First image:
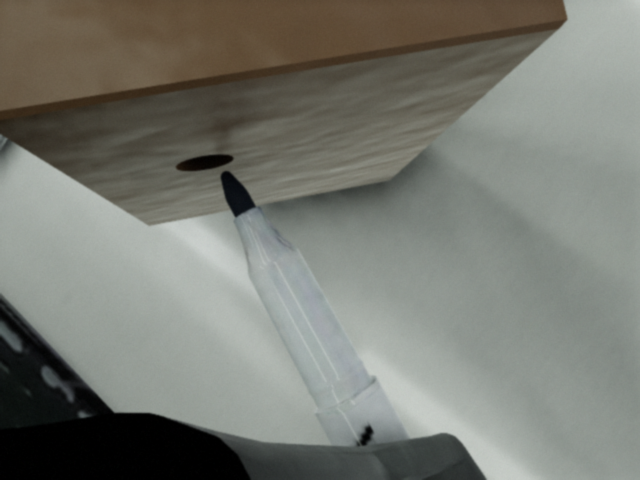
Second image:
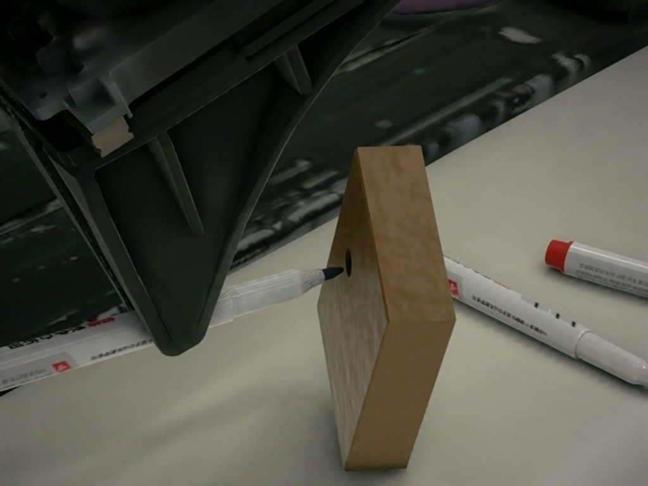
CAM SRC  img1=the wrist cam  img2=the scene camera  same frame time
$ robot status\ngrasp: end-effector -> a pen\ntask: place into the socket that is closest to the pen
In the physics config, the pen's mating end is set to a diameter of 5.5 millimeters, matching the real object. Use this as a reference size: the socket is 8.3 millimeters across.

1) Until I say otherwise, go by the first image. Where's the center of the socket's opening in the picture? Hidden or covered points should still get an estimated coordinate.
[205, 163]
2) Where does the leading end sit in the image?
[223, 171]
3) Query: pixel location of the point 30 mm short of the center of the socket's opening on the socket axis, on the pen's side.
[245, 370]
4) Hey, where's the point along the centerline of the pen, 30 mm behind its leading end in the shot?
[325, 357]
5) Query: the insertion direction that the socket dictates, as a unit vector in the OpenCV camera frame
[-0.20, -0.98, 0.07]
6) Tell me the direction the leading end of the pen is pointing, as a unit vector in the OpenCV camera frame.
[-0.48, -0.87, 0.07]
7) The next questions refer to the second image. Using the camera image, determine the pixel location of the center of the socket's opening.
[348, 262]
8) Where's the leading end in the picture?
[343, 269]
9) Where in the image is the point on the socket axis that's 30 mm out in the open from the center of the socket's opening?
[242, 266]
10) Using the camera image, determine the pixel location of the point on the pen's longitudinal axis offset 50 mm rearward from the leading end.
[178, 317]
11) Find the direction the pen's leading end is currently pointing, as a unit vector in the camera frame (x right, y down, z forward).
[0.89, -0.26, 0.38]
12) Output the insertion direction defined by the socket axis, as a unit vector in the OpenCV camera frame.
[0.98, -0.04, 0.19]
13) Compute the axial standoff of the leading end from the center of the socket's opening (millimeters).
1.8 mm
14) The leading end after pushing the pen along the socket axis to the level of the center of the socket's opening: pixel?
[349, 268]
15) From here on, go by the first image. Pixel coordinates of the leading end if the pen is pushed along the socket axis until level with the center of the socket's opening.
[221, 159]
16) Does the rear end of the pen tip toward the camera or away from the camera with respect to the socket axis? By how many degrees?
toward, 3°
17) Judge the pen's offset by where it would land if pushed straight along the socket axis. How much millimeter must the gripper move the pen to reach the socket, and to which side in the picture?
2.4 mm to the left
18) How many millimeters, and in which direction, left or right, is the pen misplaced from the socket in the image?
2.4 mm, right
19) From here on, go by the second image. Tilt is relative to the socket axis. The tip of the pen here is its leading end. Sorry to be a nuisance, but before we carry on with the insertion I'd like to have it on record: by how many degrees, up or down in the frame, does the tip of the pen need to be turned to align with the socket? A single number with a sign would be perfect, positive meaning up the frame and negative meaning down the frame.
-13°
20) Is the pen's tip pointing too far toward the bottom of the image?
No
